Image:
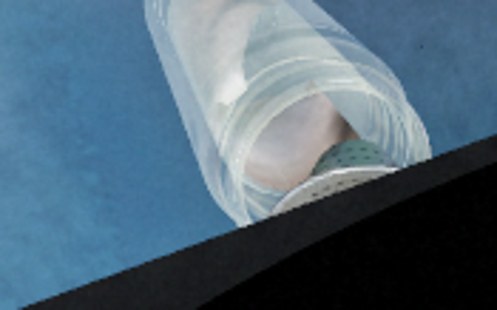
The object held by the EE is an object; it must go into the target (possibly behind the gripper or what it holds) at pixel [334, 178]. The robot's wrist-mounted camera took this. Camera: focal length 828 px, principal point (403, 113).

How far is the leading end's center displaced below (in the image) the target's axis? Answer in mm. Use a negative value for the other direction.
-4

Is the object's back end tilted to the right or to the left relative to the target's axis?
Left

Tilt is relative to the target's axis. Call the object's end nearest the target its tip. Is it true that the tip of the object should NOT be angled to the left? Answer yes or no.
no

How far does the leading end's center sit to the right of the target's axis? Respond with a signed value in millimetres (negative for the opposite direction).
3

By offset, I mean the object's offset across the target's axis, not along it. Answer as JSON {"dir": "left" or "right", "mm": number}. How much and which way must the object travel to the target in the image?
{"dir": "left", "mm": 3}

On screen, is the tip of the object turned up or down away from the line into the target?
up

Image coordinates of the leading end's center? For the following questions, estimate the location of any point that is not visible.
(354, 170)

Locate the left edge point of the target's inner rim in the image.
(241, 193)

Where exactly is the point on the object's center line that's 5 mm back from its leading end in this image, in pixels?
(355, 183)

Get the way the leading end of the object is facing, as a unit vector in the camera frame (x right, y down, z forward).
[-0.12, -0.58, 0.81]

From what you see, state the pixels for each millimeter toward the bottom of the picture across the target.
3.4

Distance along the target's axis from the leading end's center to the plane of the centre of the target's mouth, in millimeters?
6 mm

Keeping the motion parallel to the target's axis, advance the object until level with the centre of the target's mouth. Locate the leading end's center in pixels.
(347, 161)

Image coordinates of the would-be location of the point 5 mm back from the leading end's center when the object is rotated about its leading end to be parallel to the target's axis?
(360, 178)
